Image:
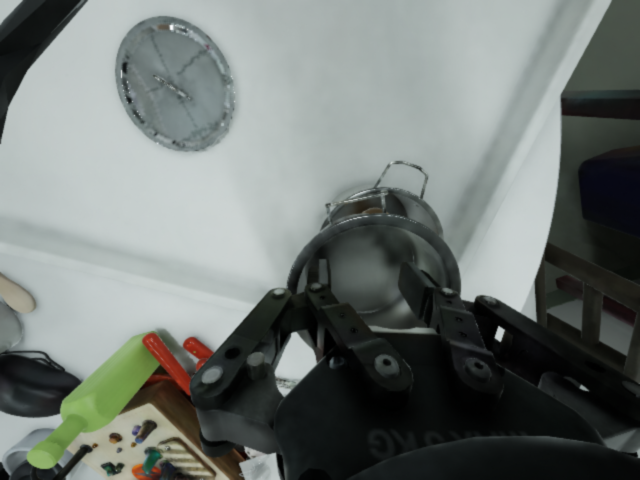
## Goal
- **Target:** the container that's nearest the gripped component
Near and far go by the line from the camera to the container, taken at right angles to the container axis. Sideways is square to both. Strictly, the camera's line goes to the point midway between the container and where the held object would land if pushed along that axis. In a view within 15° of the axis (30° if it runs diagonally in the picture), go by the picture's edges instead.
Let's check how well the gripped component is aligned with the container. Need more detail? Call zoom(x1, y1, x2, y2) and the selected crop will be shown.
zoom(210, 130, 490, 410)
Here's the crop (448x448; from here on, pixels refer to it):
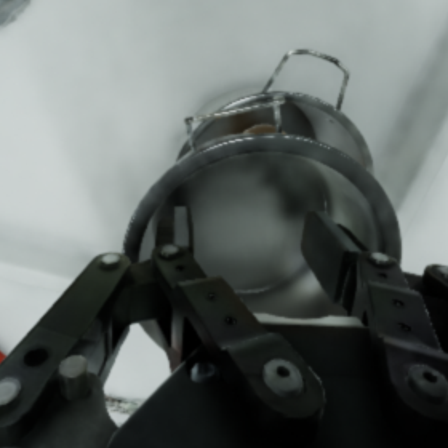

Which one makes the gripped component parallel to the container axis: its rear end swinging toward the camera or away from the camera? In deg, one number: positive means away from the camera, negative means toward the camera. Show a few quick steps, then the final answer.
If it were straight, the gripped component would be seen about 26° from end-on
It's seen about 26° from end-on
Its rear end leans 26 - 26 = 0°
=> 0

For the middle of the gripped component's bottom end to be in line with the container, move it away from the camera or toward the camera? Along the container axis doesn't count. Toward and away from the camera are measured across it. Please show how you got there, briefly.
Leading end at [240, 220], container at [271, 195]
Gap along the axis ≈ 1.6 mm
Pushed straight in, it lands at [240, 218]
Its miss has a component of 7.7 px away from the camera
Scale that way ≈ 1.92 px/mm
Offset = 7.7 / 1.92 = 4.0 mm
=> toward

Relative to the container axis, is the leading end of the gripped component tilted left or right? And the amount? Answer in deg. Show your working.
Leading end at [240, 220]
30 mm back along its center line: [252, 251]
If it were straight, that would be at [252, 251]
The difference has a component of 0.3 px right
At about 2.5 px/mm, that's 0.3 / 2.5 = 0.1 mm
Its rear end leans asin(0.1 / 30) = 0° that way
=> 0 degrees
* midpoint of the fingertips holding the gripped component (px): [245, 226]
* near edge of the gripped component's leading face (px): [201, 145]
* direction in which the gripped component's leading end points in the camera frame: [0.01, -0.30, 0.95]
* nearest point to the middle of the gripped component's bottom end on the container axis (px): [272, 196]
